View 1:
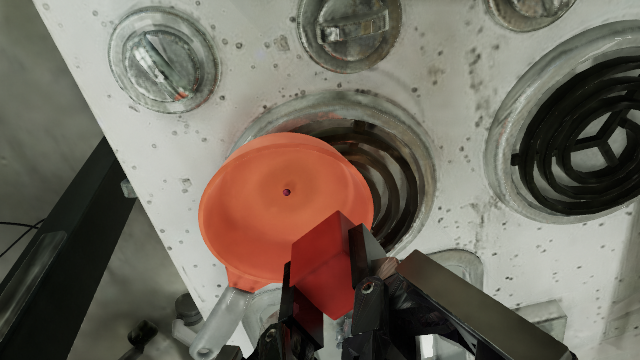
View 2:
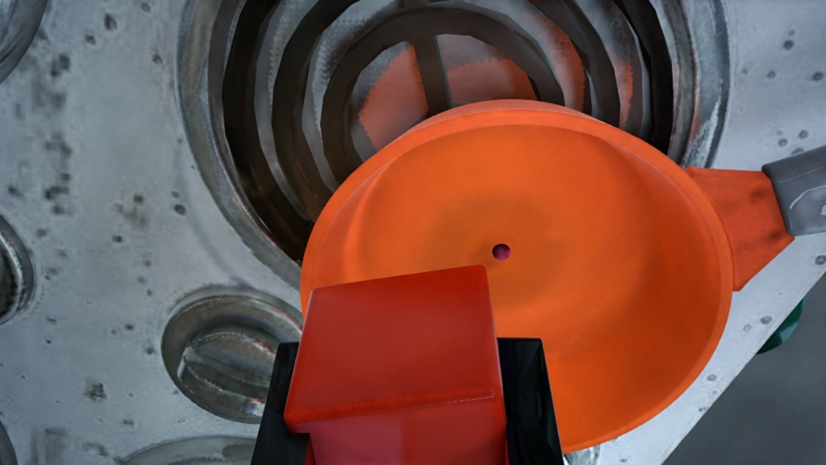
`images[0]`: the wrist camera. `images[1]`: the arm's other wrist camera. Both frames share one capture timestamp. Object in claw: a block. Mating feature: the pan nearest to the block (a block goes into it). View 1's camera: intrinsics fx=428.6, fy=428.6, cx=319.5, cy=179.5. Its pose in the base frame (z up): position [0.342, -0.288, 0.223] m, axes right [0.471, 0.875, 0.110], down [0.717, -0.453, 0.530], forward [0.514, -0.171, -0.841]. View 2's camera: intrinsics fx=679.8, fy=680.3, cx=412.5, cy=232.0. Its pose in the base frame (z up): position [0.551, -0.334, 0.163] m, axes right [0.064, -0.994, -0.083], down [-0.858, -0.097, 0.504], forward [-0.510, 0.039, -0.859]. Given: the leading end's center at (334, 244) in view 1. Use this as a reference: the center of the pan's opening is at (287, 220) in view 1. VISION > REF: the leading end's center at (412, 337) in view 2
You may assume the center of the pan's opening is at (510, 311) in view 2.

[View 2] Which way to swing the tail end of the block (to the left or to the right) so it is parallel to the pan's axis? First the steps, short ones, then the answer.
Leading end at (412, 337)
20 mm back along its center line: (410, 424)
If it were straight, that would be at (401, 419)
The difference has a component of 8.6 px to the right
At about 6.42 px/mm, that's 8.6 / 6.42 = 1.3 mm
Its tail end leans asin(1.3 / 20) = 4° that way, so its leading end points to the left
So: Left

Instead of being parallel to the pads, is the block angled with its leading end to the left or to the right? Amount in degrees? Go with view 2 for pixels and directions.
0 deg

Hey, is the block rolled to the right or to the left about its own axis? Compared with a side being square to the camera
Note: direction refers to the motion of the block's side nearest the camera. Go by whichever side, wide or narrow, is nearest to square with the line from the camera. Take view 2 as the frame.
Left

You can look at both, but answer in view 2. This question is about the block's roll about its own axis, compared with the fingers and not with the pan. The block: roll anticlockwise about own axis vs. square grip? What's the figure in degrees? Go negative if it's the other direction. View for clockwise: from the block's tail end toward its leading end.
8

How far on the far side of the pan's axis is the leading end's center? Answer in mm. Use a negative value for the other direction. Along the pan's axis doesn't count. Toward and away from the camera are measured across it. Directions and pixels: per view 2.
-10.4

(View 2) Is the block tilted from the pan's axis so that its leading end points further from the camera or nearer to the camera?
Nearer

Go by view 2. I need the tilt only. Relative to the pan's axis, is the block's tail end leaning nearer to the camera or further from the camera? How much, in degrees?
3 deg further

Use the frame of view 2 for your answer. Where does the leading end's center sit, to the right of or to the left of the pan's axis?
Left

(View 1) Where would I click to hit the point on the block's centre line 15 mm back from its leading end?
(336, 265)

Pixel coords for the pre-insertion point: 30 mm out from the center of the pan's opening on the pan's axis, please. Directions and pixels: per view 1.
(290, 260)

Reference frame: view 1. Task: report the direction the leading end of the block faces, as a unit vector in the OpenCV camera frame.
[-0.02, -0.52, 0.85]

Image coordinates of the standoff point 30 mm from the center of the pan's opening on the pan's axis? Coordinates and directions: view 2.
(516, 414)

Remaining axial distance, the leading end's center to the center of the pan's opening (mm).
22.6 mm

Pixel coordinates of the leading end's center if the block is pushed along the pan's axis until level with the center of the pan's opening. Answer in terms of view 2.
(421, 268)

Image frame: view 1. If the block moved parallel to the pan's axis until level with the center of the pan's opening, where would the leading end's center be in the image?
(328, 215)
